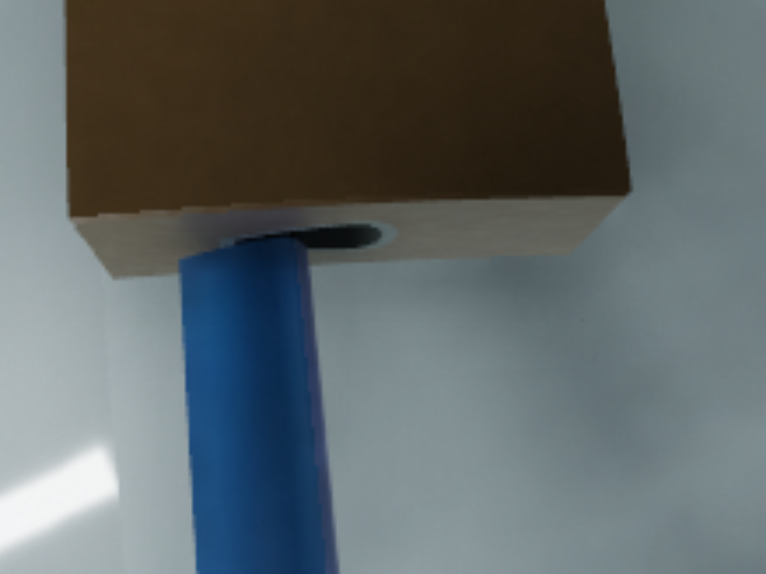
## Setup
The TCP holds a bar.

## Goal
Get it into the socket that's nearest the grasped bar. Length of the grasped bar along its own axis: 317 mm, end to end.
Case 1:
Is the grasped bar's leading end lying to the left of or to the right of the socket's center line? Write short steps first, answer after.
Leading end at [244, 259], socket at [308, 239]
Gap along the axis ≈ 1.9 mm
Pushed straight in, it lands at [243, 241]
Its miss has a component of 65.6 px to the left
Scale that way ≈ 9.8 px/mm
Offset = 65.6 / 9.8 = 6.7 mm
Answer: left
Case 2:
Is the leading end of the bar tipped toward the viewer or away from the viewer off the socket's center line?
away
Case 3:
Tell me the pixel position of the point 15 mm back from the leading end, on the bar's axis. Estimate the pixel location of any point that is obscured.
[254, 394]
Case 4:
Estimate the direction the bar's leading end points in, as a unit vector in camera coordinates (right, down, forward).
[-0.08, -0.96, 0.27]
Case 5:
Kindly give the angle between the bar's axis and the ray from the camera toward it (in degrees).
61
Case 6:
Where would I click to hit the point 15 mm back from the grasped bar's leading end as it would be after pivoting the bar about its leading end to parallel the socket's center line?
[252, 405]
